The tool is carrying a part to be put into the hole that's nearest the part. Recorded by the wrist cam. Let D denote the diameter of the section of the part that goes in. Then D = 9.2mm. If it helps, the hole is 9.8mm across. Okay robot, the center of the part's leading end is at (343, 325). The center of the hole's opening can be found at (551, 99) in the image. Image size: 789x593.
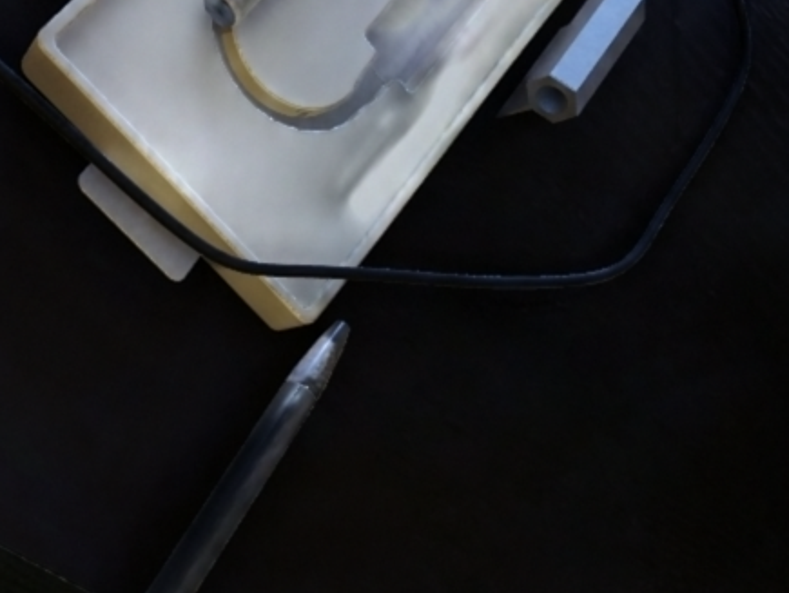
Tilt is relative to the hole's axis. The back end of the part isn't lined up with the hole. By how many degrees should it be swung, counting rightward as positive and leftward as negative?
-3°

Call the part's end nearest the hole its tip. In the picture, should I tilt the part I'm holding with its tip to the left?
No

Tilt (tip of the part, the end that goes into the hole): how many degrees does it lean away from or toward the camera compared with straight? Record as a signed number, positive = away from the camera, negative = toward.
2°

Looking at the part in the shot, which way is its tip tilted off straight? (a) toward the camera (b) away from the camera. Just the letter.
b

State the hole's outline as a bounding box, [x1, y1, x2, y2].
[535, 85, 567, 113]

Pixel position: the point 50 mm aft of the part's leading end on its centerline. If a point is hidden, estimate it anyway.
(239, 485)

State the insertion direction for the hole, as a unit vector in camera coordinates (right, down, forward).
[0.57, -0.75, 0.33]

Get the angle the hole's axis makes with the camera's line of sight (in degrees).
47°

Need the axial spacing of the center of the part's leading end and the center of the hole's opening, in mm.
95 mm

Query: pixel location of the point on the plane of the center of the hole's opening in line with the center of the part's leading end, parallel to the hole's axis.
(523, 82)

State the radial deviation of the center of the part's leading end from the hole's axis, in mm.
9 mm
